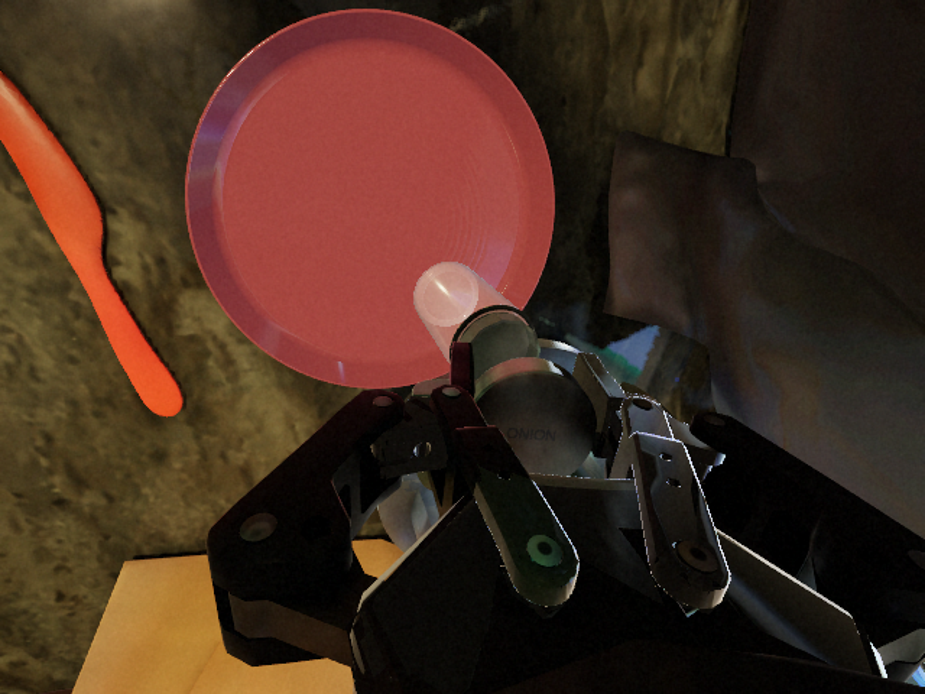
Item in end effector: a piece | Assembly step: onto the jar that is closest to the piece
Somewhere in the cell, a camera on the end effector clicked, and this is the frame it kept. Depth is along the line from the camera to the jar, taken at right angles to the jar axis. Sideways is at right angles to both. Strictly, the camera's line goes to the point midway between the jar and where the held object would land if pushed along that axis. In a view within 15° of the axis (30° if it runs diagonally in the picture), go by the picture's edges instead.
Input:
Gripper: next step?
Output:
Tilt the piece's back end 8.4° right and 16.3° away from the camera, pivoting on its leading end. Move the piece 0.008 m right and 0.008 m away from the camera. Then guide it straight on.

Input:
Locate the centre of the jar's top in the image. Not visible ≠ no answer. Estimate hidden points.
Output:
(502, 358)

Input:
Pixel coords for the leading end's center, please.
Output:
(524, 415)

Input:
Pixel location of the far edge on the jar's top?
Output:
(522, 383)

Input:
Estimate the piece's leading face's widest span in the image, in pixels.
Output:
124 px

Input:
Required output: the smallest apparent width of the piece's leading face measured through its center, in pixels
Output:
110 px

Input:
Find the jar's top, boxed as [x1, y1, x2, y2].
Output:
[463, 319, 539, 394]

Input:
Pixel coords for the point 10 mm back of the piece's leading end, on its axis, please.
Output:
(529, 429)

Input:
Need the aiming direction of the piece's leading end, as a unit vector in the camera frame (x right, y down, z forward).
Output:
[-0.03, -0.31, 0.95]

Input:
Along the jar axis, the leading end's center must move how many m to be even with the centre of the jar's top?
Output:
0.046 m

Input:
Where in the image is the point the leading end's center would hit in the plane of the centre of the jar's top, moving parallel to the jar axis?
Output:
(479, 357)
